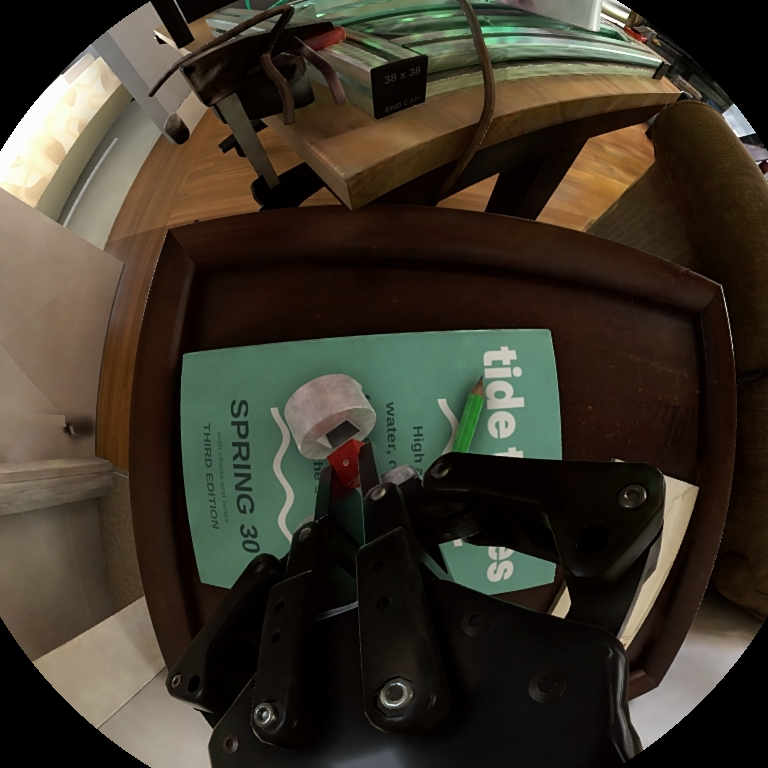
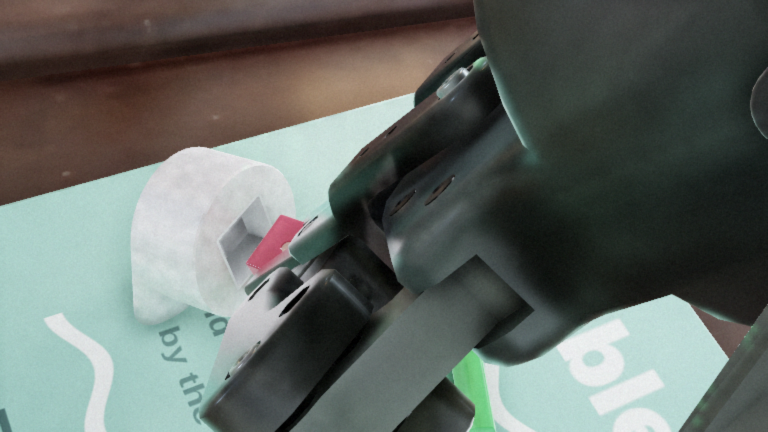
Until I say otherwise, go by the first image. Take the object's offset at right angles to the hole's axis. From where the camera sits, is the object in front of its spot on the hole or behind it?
behind
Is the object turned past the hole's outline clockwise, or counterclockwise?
counterclockwise
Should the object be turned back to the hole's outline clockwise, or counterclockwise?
clockwise
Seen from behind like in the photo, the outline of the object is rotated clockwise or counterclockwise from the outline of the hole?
counterclockwise
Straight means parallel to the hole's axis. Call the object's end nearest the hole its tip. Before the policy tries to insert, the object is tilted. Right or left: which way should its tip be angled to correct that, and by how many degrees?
Left, 3 degrees
